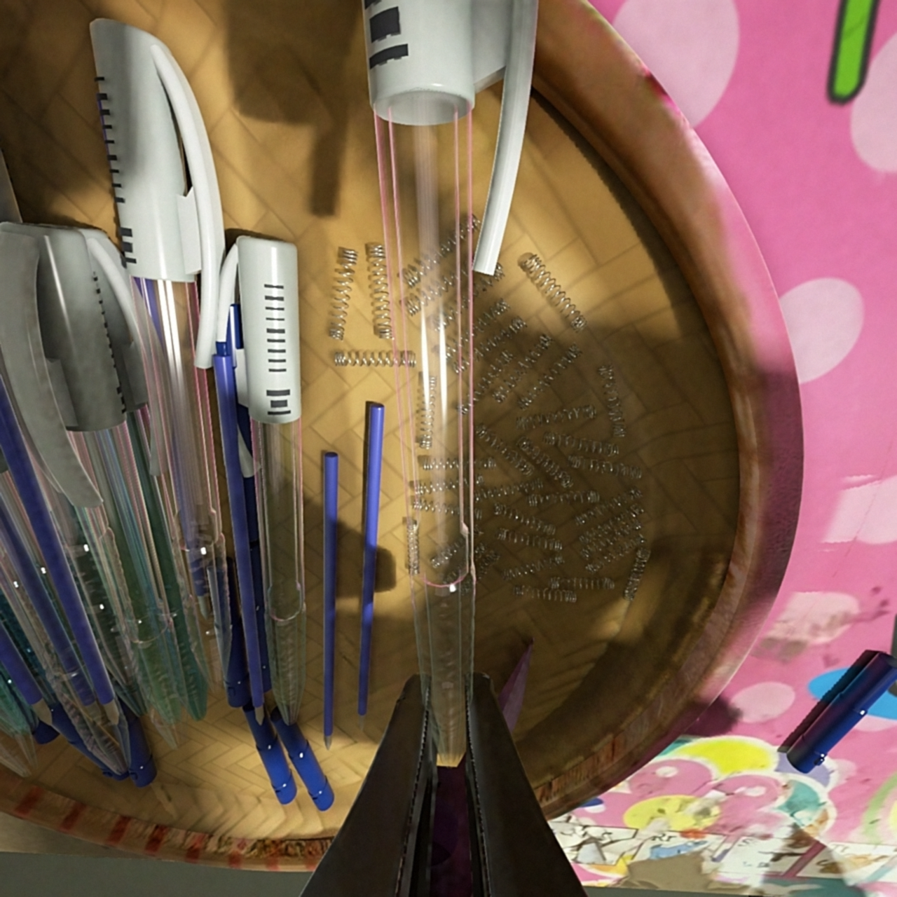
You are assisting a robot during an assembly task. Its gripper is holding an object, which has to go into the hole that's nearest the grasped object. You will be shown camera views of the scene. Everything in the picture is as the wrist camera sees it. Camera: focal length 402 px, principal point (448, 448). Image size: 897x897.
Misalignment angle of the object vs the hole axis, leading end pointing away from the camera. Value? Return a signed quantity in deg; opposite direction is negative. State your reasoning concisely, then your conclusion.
If it were straight, the object would be seen about 27° from end-on
It's seen about 28° from end-on
Its tail end leans 28 - 27 = 1° further from the camera, so its leading end points nearer to the camera
Answer: -1

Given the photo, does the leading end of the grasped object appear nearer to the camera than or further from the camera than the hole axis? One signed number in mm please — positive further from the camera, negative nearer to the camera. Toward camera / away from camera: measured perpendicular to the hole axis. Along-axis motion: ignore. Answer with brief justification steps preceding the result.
Leading end at (450, 758), hole at (432, 828)
Gap along the axis ≈ 7.0 mm
Pushed straight in, it lands at (449, 776)
Its miss has a component of 53.7 px further from the camera
Scale that way ≈ 5.86 px/mm
Offset = 53.7 / 5.86 = 9.2 mm
Answer: 9.2

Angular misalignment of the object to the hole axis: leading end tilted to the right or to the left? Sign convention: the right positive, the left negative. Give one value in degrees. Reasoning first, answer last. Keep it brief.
Leading end at (450, 758)
50 mm back along its center line: (444, 573)
If it were straight, that would be at (461, 578)
The difference has a component of 17.8 px to the left
At about 6.29 px/mm, that's 17.8 / 6.29 = 2.8 mm
Its tail end leans asin(2.8 / 50) = 3° that way, so its leading end points to the right
Answer: 3

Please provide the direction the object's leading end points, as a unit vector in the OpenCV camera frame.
[0.02, 0.91, 0.41]

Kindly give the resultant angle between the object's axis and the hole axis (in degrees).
3 degrees
